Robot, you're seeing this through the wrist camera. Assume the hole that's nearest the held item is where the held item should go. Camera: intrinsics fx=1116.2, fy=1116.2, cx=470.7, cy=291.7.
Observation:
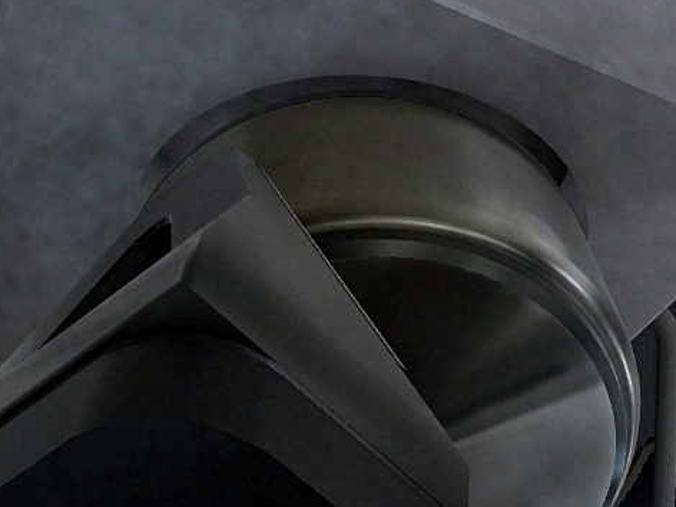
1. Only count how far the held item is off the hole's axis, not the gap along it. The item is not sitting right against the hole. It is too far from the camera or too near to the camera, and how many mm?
Too near to the camera, by 1.2 mm.

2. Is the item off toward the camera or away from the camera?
toward the camera

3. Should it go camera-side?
No.

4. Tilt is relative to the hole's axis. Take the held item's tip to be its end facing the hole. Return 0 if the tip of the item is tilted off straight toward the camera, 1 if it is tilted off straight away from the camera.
1

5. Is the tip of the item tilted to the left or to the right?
The tip is tilted to the left.
